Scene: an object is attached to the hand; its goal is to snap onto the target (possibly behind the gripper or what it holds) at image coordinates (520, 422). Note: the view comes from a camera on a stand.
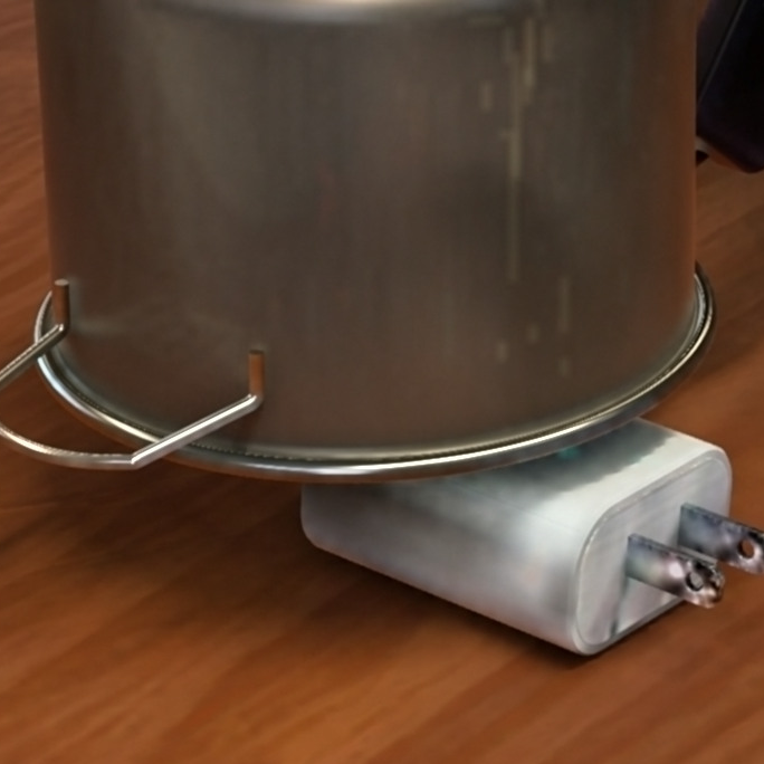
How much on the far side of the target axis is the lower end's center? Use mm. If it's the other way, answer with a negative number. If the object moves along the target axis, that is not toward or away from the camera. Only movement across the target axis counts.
15.2

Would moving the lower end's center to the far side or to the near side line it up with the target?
near side

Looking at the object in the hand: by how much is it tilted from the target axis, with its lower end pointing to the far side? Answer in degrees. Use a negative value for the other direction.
1

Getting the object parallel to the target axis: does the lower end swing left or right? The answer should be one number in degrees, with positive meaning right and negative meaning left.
-5

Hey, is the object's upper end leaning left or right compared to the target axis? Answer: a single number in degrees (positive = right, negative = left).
-5

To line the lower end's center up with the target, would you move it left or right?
right

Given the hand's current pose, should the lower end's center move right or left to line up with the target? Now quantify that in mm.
21.4 mm right
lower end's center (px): (374, 328)
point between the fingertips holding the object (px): (612, 122)
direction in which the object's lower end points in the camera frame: [0.04, 0.88, 0.48]
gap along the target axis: 6.0 mm
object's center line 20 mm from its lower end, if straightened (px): (382, 198)
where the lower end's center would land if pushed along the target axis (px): (372, 366)
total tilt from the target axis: 5°
